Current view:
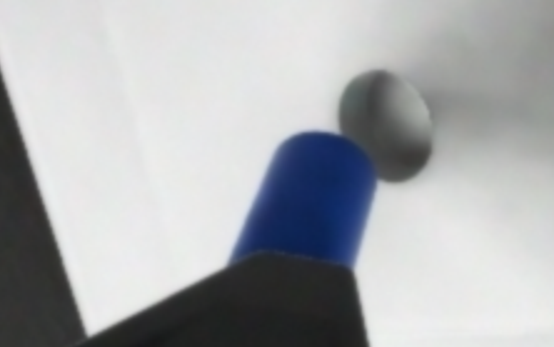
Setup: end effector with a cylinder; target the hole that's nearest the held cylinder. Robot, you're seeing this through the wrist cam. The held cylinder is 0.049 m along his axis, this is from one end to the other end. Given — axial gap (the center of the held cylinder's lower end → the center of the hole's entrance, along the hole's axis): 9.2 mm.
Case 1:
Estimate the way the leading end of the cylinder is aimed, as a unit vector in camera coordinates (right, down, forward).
[0.18, -0.55, 0.82]

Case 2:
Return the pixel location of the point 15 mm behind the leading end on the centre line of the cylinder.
(301, 240)

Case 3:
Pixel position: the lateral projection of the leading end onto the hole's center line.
(345, 143)

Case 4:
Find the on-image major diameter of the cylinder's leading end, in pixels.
109 px

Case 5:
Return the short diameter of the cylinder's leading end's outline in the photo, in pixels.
86 px

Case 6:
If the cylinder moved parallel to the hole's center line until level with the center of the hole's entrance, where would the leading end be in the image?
(362, 157)

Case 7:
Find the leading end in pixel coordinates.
(323, 174)

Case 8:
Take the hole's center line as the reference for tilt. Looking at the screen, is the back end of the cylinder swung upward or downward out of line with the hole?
downward

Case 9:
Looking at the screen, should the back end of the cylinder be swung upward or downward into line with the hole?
upward

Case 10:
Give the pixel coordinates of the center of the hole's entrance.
(383, 127)

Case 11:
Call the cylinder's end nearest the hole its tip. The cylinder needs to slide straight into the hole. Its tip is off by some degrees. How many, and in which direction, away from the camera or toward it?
16 degrees, away from the camera.

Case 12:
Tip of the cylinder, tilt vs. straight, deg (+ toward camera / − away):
-16°

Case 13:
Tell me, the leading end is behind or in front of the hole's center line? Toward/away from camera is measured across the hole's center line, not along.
behind

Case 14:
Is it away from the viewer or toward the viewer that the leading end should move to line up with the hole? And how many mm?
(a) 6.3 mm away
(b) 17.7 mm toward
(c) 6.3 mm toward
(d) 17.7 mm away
c

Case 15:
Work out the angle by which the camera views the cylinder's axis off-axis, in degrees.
38 deg

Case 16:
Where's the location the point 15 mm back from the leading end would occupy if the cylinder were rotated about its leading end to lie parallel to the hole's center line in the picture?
(253, 207)

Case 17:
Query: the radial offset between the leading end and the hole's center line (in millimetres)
6.9 mm
